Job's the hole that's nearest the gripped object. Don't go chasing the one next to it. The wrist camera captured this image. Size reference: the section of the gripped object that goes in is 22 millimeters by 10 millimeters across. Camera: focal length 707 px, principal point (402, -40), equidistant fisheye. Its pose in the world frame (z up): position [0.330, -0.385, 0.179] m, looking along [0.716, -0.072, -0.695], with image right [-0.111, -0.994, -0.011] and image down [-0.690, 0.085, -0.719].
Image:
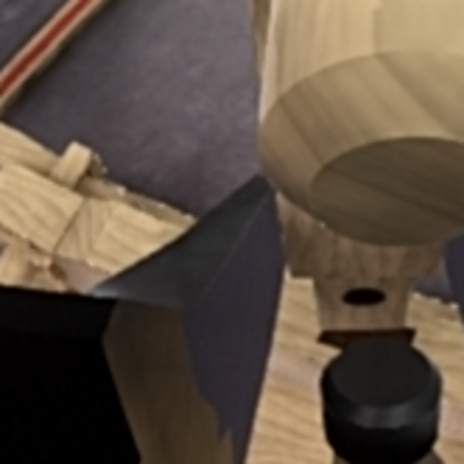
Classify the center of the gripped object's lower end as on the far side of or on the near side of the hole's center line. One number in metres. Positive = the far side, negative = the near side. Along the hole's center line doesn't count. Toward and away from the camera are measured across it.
+0.0027
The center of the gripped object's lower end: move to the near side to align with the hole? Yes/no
Yes
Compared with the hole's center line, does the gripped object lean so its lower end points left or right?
Left
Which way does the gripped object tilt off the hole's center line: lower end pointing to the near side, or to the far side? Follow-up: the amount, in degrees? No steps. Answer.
7° to the near side
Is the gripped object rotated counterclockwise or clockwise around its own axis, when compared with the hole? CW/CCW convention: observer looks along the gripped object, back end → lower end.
Counterclockwise
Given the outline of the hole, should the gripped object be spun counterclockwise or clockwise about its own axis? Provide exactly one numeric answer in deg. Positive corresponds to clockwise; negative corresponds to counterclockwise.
+22
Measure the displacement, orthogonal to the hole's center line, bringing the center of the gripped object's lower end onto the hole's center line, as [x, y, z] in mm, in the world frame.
[-2.8, 0.1, 0.0]
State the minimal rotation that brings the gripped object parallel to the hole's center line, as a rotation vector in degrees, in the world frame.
[-4, -7, 0]
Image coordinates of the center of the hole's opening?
(366, 336)
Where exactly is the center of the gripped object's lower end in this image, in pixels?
(363, 312)
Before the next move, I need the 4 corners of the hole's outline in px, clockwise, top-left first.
(332, 304), (415, 330), (401, 368), (317, 340)
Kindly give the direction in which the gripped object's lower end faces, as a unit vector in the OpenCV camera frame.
[-0.05, 0.80, 0.60]
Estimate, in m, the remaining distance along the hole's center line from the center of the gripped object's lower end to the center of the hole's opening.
Hard to tell from this far: probably 0.0010 to 0.0210 m. A closer look would help.
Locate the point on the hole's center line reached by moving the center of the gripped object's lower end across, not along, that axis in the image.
(363, 323)
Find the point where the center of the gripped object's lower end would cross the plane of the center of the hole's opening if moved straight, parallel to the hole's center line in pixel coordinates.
(366, 326)
